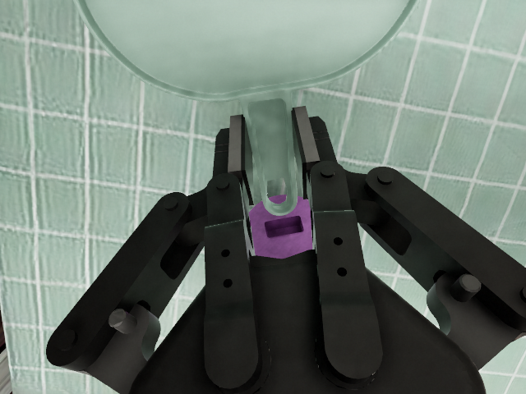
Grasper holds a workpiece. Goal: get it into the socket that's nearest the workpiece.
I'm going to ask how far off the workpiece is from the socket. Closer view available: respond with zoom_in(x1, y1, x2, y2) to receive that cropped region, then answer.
zoom_in(210, 90, 370, 250)
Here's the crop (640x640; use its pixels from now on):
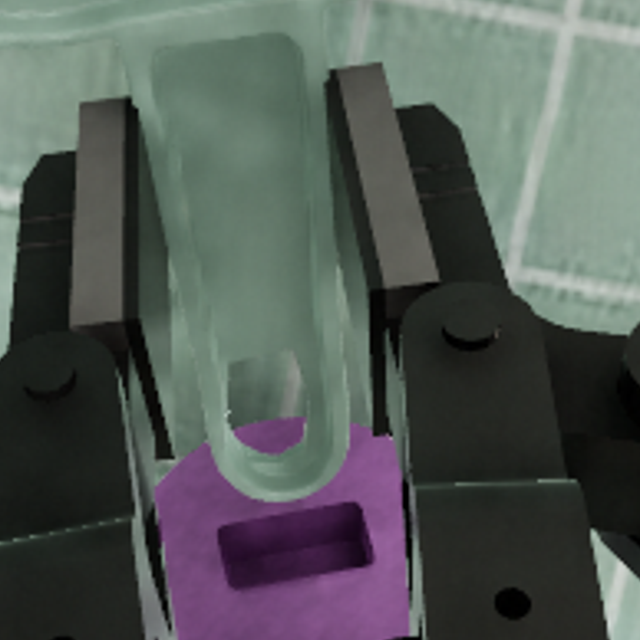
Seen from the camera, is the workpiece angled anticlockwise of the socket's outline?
No
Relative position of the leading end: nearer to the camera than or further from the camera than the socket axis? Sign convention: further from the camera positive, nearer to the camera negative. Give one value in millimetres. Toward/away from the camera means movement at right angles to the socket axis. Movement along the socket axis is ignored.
0.0
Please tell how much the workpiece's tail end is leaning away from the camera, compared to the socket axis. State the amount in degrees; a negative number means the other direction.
4.2
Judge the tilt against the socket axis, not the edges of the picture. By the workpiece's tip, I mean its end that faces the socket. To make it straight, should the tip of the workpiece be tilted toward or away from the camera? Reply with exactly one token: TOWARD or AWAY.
AWAY
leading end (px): (284, 484)
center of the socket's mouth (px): (294, 544)
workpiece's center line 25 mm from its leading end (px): (268, 368)
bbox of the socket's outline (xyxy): [215, 499, 377, 592]
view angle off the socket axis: 33.6 degrees
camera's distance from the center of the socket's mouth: 20.2 cm
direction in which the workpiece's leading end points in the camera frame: [0.14, 0.68, 0.72]
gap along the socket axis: 16.7 mm
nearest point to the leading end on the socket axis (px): (286, 484)
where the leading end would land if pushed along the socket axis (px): (293, 544)
